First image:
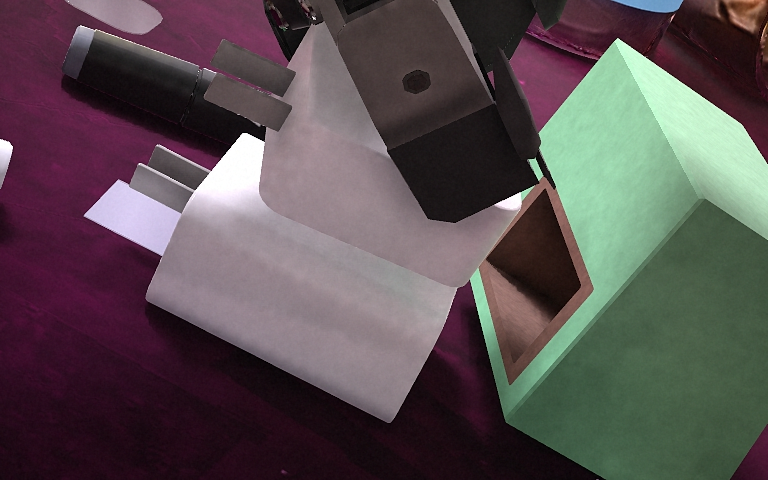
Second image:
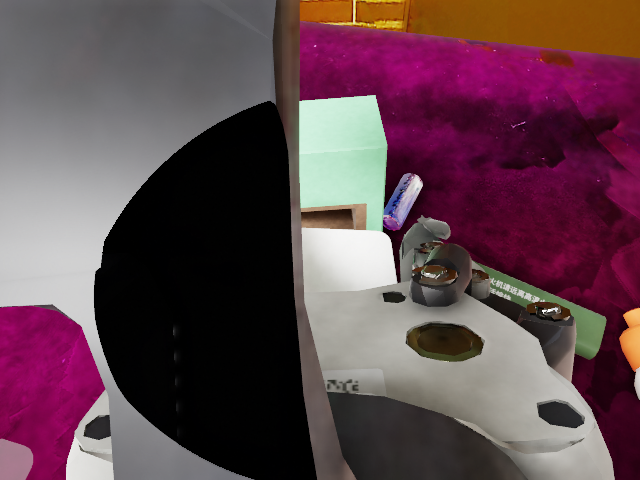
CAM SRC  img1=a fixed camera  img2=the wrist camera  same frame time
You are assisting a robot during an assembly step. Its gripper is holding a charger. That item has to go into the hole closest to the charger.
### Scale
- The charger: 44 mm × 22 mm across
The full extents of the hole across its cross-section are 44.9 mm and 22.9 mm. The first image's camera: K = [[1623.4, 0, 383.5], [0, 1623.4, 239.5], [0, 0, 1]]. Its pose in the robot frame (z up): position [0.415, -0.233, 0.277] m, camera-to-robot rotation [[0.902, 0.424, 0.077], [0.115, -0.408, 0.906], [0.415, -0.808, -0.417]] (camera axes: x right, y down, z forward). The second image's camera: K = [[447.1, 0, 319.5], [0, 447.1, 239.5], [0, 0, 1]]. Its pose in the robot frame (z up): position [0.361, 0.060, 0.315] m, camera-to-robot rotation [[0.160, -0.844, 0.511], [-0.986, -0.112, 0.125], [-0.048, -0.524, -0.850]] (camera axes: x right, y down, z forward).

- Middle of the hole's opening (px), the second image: (309, 228)
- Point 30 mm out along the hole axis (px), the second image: (310, 277)
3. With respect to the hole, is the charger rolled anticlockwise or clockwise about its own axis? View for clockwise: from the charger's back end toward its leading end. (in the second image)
Clockwise
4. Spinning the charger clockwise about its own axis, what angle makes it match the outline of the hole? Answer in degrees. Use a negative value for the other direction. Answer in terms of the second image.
-10
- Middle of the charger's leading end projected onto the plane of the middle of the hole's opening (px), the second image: (329, 205)
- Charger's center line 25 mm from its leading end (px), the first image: (384, 145)
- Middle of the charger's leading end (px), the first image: (491, 193)
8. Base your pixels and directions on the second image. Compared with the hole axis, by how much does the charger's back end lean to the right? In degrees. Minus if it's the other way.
-1
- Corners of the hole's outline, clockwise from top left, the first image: (545, 187), (581, 286), (513, 364), (485, 259)
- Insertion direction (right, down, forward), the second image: [-0.04, -0.73, 0.68]
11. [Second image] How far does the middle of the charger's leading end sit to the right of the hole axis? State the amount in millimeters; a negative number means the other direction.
10.2
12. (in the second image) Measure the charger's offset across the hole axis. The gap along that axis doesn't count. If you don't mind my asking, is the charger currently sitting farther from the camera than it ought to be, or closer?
closer
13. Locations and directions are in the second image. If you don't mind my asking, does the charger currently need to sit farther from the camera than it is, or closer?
farther
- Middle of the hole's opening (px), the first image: (530, 272)
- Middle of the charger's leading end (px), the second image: (332, 243)
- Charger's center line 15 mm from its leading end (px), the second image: (334, 274)
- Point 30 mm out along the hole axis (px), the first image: (421, 205)
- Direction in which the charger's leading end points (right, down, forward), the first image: [0.88, 0.38, 0.28]
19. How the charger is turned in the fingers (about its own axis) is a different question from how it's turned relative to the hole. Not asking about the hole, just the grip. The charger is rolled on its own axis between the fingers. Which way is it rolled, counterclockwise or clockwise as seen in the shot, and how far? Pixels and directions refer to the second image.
Clockwise, 11°
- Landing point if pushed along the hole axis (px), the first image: (579, 248)
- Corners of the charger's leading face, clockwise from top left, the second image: (286, 226), (385, 230), (374, 259), (283, 256)
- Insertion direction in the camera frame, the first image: [0.81, 0.48, 0.34]
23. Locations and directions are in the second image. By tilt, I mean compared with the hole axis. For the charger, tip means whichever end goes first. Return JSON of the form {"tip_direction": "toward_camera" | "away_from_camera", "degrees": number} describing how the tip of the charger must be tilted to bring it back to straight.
{"tip_direction": "away_from_camera", "degrees": 8}
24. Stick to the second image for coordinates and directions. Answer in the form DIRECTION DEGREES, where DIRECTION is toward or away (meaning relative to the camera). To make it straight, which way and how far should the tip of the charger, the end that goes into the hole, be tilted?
away 8
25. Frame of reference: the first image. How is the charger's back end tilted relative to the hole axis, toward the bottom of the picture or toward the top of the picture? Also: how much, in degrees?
8° down
